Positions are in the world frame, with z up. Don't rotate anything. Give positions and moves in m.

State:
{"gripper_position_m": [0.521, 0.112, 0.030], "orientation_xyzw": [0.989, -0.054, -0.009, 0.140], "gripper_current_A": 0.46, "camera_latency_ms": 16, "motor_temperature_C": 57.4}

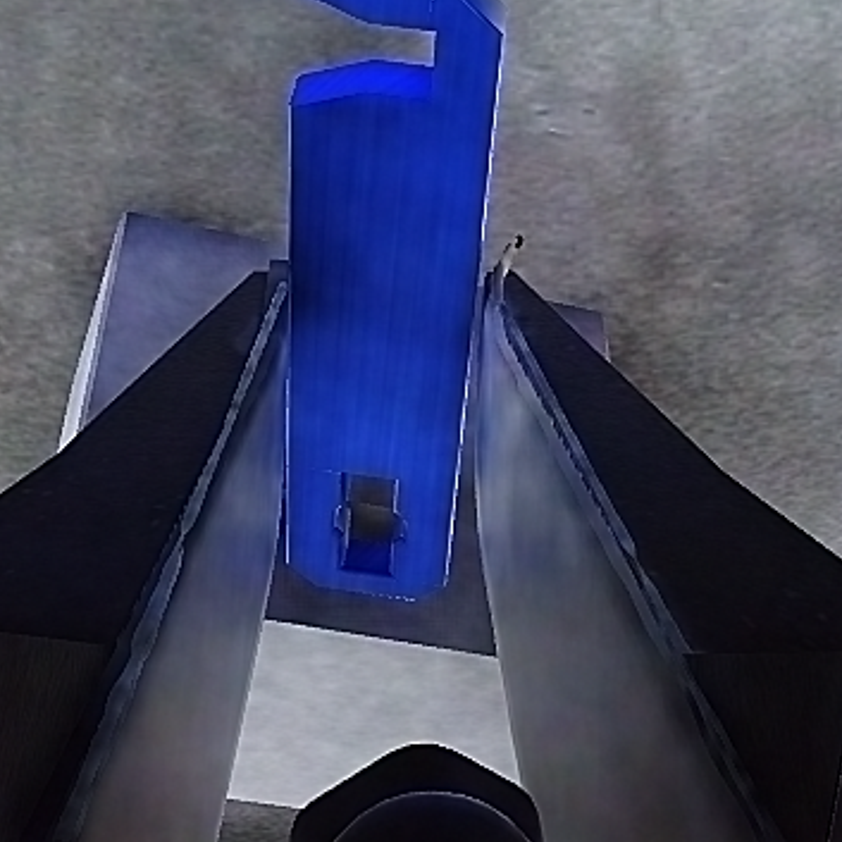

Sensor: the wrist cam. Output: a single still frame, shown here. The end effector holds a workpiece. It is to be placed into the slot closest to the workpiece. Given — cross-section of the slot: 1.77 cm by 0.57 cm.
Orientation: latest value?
[0.989, -0.054, -0.009, 0.140]
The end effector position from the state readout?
[0.521, 0.112, 0.030]
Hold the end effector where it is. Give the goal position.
[0.521, 0.112, 0.030]
